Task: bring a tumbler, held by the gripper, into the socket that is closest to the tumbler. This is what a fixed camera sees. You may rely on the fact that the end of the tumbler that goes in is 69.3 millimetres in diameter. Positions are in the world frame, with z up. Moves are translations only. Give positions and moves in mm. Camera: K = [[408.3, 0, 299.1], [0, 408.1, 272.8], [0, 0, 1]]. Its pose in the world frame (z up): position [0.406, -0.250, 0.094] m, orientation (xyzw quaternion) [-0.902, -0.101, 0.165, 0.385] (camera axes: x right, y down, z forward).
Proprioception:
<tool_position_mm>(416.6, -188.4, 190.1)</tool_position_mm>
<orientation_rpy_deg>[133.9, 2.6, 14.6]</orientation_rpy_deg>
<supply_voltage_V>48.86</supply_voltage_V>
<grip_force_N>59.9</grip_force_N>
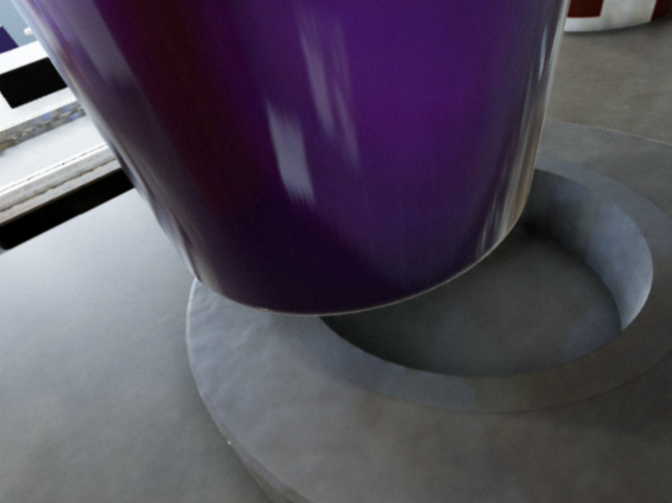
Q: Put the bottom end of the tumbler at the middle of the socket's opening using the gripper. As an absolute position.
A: (438.0, -177.5, 170.4)
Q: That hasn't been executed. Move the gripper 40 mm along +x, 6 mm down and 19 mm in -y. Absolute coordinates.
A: (456.6, -207.4, 184.1)
